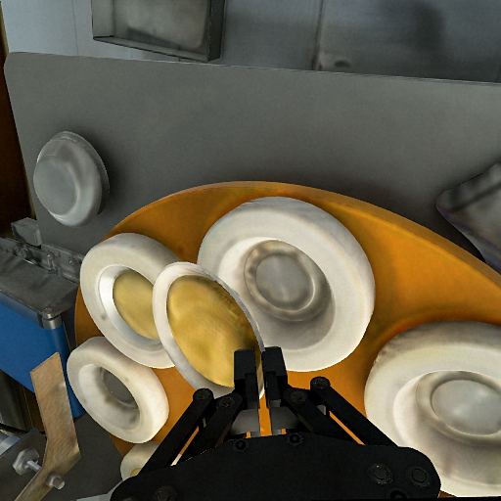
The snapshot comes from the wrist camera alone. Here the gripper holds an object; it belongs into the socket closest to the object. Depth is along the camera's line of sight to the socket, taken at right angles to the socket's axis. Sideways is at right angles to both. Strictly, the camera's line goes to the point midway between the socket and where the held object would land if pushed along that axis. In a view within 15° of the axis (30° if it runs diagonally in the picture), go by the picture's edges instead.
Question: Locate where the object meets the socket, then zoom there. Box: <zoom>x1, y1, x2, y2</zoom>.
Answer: <zoom>110, 140, 360, 390</zoom>
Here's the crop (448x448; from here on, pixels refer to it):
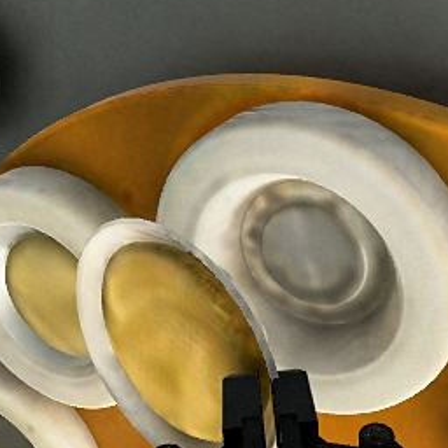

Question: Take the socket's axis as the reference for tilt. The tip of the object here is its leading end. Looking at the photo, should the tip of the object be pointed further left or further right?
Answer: It should be pointed further left.

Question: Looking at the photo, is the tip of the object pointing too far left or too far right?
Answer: It's pointing too far right.

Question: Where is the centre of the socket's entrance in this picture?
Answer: (293, 280)

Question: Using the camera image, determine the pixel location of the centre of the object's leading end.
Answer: (205, 328)

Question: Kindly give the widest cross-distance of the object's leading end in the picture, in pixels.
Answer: 180 px

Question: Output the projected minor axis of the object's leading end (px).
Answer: 106 px

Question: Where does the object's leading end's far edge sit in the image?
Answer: (172, 367)

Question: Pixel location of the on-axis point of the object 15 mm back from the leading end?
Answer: (165, 355)

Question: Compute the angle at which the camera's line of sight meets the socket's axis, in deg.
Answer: 40°

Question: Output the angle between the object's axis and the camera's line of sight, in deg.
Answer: 54°

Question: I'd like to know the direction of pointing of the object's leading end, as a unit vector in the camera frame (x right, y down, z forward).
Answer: [0.64, -0.33, 0.70]

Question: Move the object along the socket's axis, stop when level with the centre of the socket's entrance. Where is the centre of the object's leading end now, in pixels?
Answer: (267, 265)
